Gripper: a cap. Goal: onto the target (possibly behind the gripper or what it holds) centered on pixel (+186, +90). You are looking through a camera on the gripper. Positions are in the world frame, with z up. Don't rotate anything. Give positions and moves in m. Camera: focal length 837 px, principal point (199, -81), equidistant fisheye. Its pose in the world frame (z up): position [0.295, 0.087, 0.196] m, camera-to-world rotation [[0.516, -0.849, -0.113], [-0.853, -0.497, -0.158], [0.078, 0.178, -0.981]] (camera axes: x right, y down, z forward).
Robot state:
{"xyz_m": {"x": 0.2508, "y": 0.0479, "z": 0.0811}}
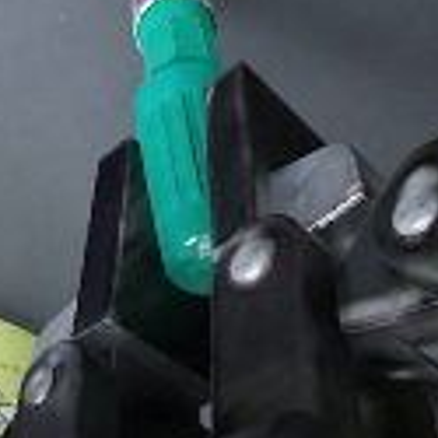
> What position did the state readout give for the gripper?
{"x": 0.2508, "y": 0.0479, "z": 0.0811}

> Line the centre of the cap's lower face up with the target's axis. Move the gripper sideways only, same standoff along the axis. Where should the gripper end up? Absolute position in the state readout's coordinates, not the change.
{"x": 0.2512, "y": 0.0480, "z": 0.0811}
